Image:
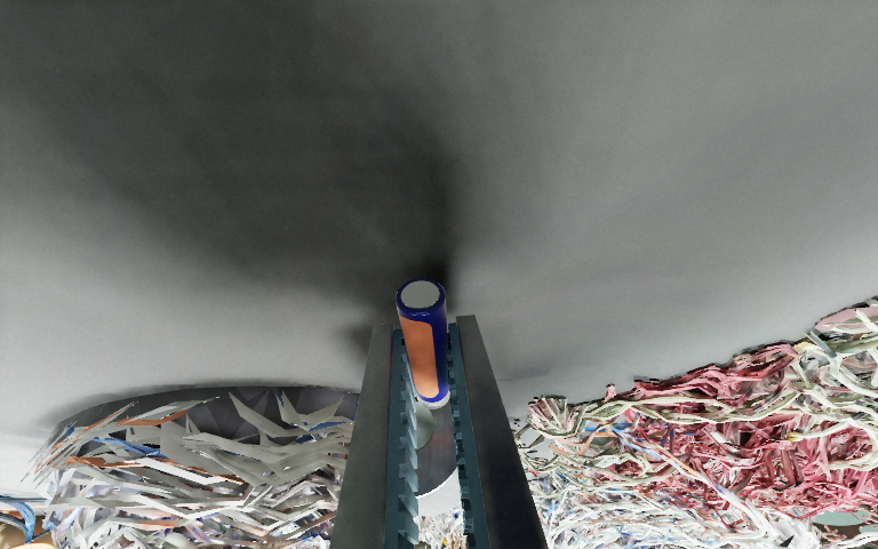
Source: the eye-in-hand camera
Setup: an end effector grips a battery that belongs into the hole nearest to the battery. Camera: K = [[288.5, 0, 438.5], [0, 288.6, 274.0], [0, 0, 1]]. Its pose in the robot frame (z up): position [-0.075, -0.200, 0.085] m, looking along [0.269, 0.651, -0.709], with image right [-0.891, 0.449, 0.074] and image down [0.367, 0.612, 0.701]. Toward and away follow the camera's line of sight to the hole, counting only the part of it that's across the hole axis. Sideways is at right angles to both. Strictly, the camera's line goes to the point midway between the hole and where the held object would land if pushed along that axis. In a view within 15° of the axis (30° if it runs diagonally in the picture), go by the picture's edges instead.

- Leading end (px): (433, 394)
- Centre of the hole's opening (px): (410, 425)
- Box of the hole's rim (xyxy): [387, 401, 433, 451]
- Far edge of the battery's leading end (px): (426, 380)
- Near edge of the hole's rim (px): (420, 448)
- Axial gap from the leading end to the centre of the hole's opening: 1.0 mm
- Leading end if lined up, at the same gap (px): (410, 423)
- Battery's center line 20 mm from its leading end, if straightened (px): (422, 363)
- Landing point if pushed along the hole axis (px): (434, 395)
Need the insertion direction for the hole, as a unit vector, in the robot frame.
[0.33, 0.94, 0.00]
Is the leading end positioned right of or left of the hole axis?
Right
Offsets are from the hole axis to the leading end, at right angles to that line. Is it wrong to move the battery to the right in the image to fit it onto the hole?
Yes
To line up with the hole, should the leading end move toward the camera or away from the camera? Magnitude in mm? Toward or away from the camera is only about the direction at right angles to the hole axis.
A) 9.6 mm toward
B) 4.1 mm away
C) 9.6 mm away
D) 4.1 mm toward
D
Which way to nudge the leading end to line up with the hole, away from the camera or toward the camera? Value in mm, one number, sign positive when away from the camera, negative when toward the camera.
-4.1
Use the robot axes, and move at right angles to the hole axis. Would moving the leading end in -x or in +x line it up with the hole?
+x
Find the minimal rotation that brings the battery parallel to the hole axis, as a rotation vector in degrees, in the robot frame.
[-3, 1, 5]
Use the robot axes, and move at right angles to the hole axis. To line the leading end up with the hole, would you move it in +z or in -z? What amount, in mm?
+z, 7.6 mm
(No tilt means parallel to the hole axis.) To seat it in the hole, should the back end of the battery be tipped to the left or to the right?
left
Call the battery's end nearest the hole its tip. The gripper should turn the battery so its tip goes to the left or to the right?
So the tip goes to the right.
